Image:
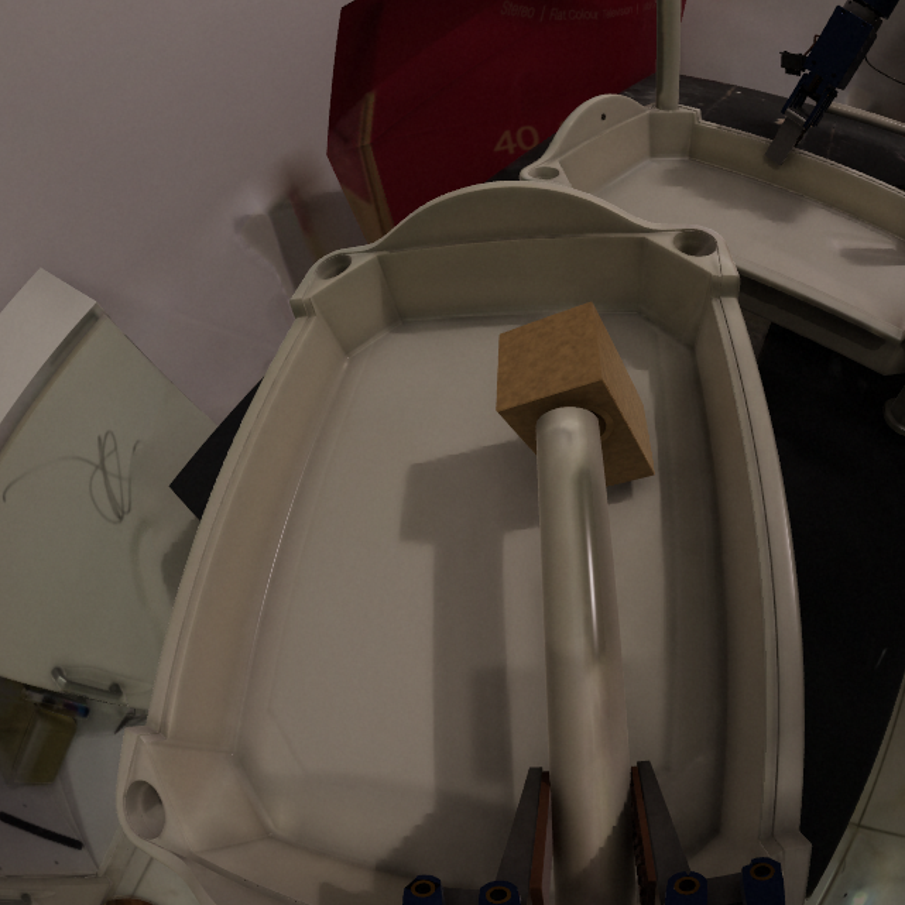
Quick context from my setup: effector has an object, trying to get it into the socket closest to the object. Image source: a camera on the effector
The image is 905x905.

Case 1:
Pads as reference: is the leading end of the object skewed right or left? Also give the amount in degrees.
0 deg
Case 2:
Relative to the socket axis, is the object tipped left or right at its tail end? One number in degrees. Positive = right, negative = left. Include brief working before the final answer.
Leading end at (567, 424)
50 mm back along its center line: (575, 536)
If it were straight, that would be at (573, 534)
The difference has a component of 1.6 px right
At about 2.7 px/mm, that's 1.6 / 2.7 = 0.6 mm
Its tail end leans asin(0.6 / 50) = 1° that way, so its leading end points left
Answer: 1
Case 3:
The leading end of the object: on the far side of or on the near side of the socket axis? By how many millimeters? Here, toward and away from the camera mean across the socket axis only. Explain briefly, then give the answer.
Leading end at (567, 424), socket at (575, 428)
Gap along the axis ≈ 2.2 mm
Pushed straight in, it lands at (566, 420)
Its miss has a component of 8.2 px to the near side
Scale that way ≈ 1.37 px/mm
Offset = 8.2 / 1.37 = 6.0 mm
Answer: 6.0 mm to the near side
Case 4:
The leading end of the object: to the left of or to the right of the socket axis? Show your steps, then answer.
Leading end at (567, 424), socket at (575, 428)
Gap along the axis ≈ 2.2 mm
Pushed straight in, it lands at (566, 420)
Its miss has a component of 7.6 px left
Scale that way ≈ 2.34 px/mm
Offset = 7.6 / 2.34 = 3.2 mm
Answer: left
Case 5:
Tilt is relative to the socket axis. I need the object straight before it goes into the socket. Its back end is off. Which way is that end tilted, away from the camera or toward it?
Away from the camera.
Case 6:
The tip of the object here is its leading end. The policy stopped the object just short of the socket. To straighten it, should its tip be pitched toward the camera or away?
Its tip should be pitched away from the camera.
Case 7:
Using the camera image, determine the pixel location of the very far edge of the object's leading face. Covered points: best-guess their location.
(568, 441)
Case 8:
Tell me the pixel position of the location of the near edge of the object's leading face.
(565, 406)
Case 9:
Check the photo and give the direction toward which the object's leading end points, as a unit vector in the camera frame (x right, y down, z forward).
[-0.04, -0.85, 0.53]
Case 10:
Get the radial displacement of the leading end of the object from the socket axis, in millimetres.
6.8
